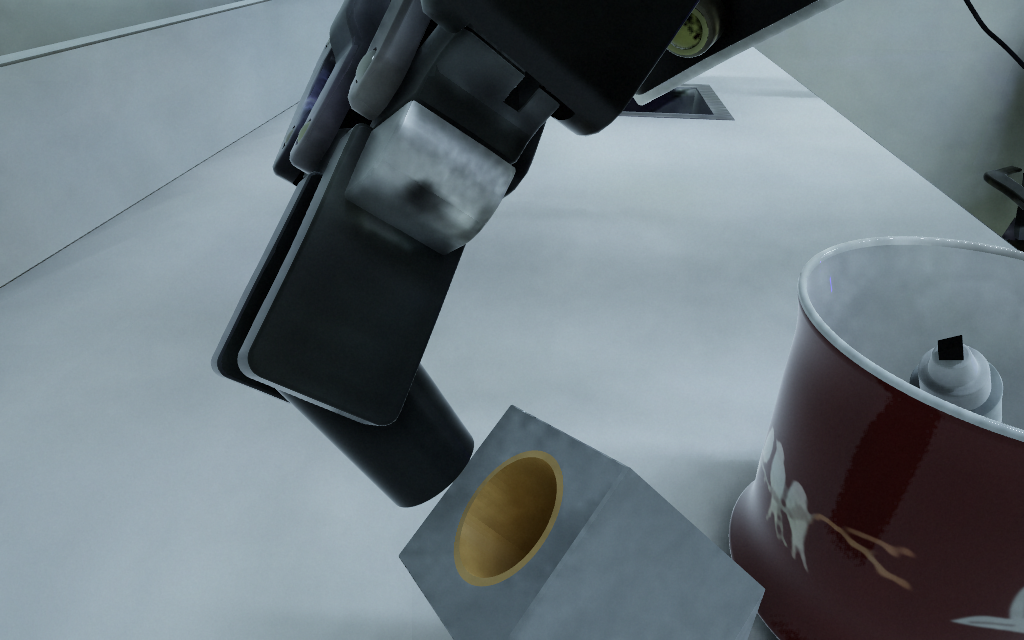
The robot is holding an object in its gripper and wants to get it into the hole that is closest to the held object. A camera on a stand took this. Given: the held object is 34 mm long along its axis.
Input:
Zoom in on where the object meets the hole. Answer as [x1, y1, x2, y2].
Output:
[300, 330, 610, 640]
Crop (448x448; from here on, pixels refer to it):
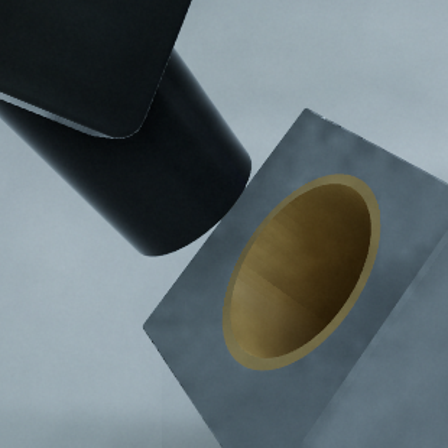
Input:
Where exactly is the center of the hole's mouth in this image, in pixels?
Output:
(298,266)
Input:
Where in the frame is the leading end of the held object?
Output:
(194,202)
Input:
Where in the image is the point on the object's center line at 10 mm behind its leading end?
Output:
(142,141)
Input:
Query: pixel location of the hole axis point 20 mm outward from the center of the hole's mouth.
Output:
(178,177)
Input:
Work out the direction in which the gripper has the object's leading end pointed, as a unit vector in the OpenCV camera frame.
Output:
[0.55, 0.76, 0.35]
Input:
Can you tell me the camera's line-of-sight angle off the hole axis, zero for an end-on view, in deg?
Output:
54°
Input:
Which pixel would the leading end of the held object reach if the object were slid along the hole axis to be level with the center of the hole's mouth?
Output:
(275,261)
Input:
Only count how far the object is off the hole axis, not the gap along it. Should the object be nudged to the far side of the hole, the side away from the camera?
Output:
No
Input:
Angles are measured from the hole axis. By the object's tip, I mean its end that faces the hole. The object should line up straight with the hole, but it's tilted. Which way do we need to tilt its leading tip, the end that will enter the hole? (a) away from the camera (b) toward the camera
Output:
a
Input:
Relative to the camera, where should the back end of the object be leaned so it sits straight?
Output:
Toward the camera
